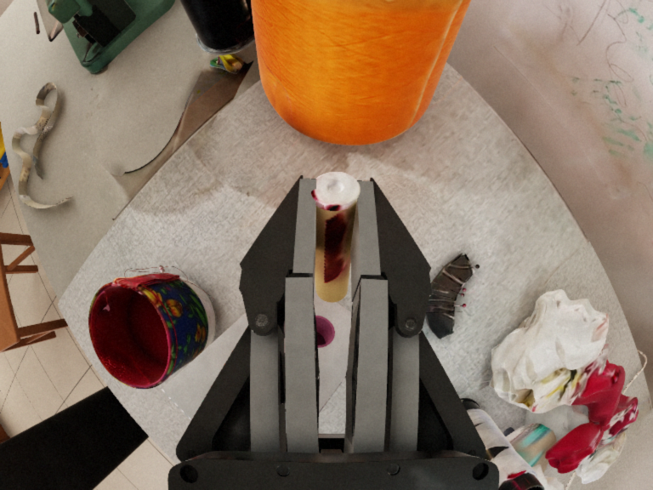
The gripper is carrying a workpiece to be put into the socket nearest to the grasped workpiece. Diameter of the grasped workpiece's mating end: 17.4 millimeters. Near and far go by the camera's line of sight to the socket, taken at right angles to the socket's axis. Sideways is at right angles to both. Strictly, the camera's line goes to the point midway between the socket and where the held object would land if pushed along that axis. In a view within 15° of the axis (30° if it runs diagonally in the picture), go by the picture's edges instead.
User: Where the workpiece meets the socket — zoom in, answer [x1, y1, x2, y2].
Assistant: [230, 150, 460, 380]
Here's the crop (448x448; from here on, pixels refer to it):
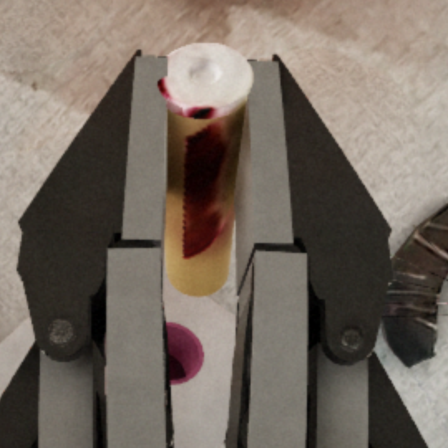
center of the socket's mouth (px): (169, 352)
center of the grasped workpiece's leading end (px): (197, 269)
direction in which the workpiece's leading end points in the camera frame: [0.00, 0.61, 0.79]
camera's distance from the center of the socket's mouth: 18.7 cm
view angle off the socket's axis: 29 degrees
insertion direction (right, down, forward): [-0.24, 0.67, 0.71]
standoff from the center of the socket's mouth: 35.3 mm
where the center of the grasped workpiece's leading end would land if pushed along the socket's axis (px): (170, 330)
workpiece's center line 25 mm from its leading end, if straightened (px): (223, 212)
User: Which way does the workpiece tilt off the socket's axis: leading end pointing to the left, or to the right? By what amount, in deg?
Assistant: right, 10 degrees
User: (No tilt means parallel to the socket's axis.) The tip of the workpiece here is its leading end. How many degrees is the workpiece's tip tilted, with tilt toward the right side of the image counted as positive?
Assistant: 10°
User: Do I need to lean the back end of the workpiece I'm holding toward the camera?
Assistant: No.
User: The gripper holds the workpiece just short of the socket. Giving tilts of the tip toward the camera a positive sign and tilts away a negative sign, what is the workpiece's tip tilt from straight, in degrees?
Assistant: -10°
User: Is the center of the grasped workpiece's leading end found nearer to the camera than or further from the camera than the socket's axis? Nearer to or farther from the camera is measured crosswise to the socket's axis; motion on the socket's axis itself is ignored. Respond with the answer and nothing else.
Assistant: further
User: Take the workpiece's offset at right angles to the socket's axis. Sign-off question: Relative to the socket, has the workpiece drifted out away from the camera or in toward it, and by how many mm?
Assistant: Out away from the camera, 7.5 mm
